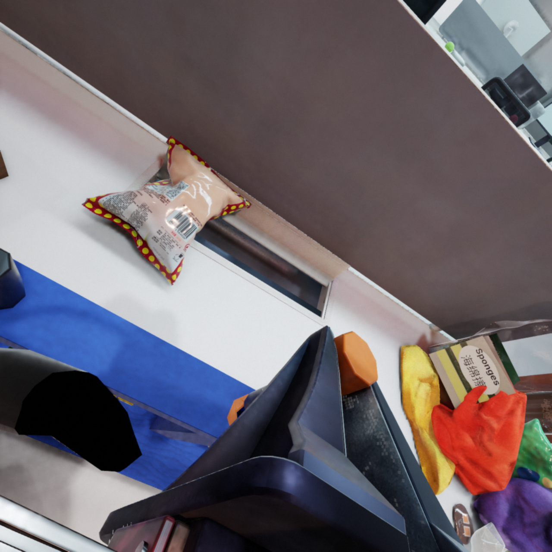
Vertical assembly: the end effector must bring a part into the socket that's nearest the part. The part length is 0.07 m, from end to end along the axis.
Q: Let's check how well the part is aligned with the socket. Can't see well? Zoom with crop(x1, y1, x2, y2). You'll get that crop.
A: crop(170, 340, 270, 440)
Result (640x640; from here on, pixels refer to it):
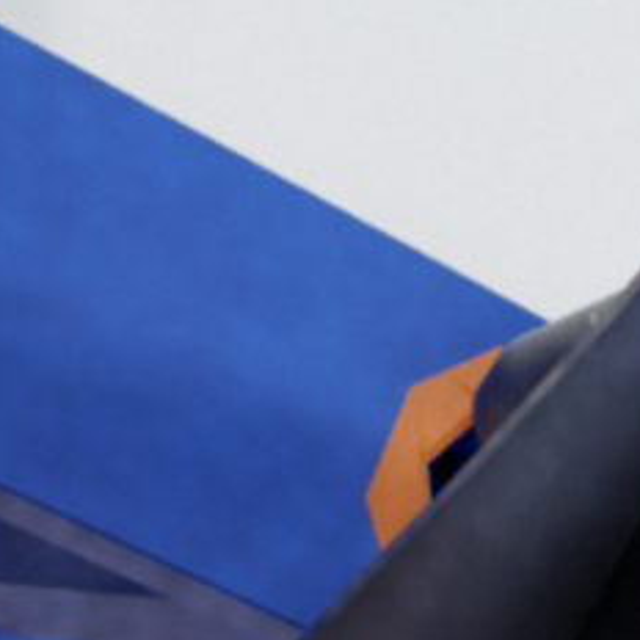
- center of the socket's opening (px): (496,495)
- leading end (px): (503,417)
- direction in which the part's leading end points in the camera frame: [-0.66, 0.51, 0.55]
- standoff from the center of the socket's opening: 13.9 mm
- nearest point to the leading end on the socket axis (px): (570,493)
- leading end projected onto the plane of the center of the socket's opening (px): (433,425)
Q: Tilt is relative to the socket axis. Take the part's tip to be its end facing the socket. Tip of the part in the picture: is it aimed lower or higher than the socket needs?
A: lower
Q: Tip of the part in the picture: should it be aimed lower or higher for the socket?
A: higher
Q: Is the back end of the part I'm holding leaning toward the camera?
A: No.
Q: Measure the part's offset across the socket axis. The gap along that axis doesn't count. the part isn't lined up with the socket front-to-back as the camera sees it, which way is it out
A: forward, toward the camera
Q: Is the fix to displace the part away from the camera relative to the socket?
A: Yes
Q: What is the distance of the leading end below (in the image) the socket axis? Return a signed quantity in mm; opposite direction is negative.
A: -5.8
